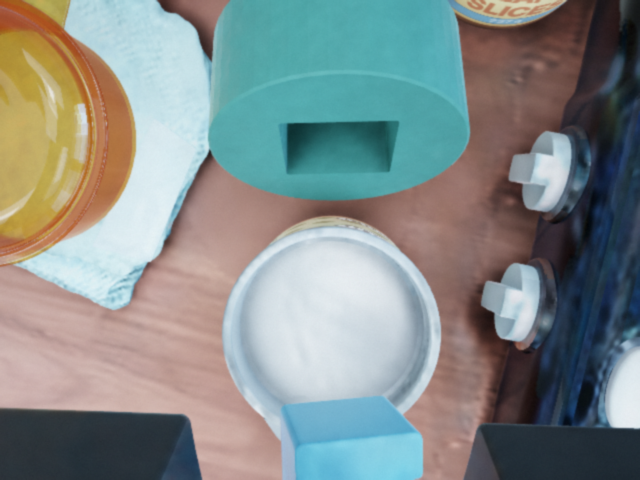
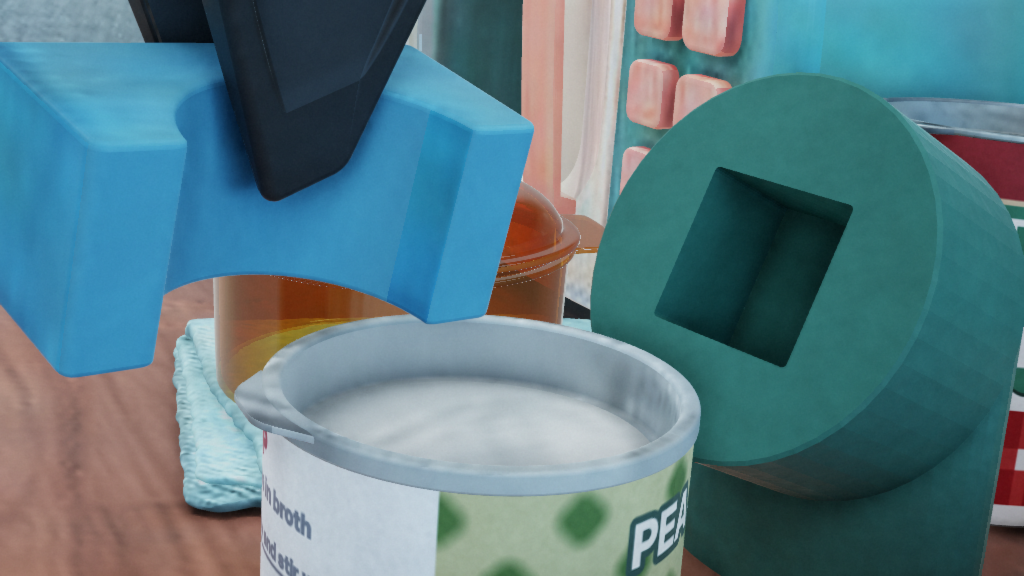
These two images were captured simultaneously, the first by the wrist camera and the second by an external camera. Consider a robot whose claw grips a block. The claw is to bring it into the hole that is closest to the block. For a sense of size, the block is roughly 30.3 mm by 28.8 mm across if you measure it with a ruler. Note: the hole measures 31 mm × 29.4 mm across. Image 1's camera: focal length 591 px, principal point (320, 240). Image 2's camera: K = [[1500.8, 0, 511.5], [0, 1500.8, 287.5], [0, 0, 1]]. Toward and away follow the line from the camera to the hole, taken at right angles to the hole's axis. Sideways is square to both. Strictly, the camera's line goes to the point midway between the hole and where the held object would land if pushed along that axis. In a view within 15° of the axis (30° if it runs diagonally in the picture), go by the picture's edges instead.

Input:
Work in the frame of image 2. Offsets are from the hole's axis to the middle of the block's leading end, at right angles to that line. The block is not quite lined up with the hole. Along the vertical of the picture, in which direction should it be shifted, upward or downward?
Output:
Upward

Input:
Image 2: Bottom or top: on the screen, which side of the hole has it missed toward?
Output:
bottom

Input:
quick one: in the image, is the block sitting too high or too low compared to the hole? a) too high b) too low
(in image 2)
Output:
b

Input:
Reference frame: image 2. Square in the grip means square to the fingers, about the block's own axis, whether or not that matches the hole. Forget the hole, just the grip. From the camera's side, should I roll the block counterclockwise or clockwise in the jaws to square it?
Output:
counterclockwise

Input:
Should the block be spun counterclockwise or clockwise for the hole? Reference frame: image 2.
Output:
Counterclockwise

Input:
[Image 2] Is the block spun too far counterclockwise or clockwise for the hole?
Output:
Clockwise

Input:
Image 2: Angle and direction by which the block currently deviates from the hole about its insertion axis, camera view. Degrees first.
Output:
12° clockwise

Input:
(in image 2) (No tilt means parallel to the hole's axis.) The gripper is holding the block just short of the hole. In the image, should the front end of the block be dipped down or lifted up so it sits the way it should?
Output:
down

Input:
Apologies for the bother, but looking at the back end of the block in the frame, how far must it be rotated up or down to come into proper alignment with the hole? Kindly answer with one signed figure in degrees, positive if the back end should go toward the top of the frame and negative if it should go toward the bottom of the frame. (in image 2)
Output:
+23°

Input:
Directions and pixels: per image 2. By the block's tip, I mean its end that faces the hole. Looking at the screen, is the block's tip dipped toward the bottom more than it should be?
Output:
No
